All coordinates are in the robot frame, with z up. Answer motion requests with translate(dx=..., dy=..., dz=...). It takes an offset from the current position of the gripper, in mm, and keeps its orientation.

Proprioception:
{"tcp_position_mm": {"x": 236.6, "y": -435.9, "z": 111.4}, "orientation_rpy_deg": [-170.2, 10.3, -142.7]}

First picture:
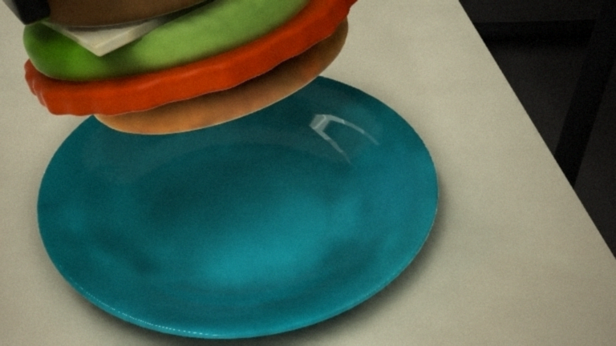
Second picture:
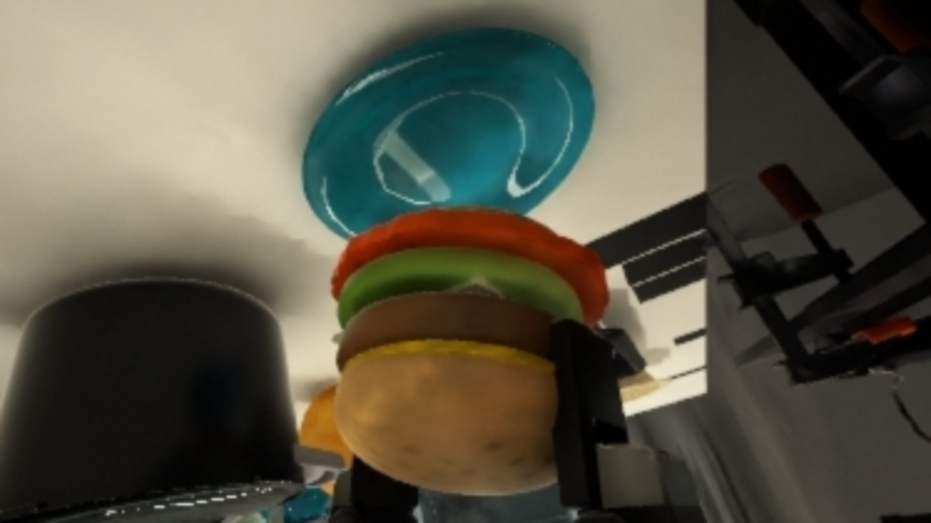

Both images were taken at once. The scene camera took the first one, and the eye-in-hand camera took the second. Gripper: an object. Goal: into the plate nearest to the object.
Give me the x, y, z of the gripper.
{"x": 236.6, "y": -435.9, "z": 111.4}
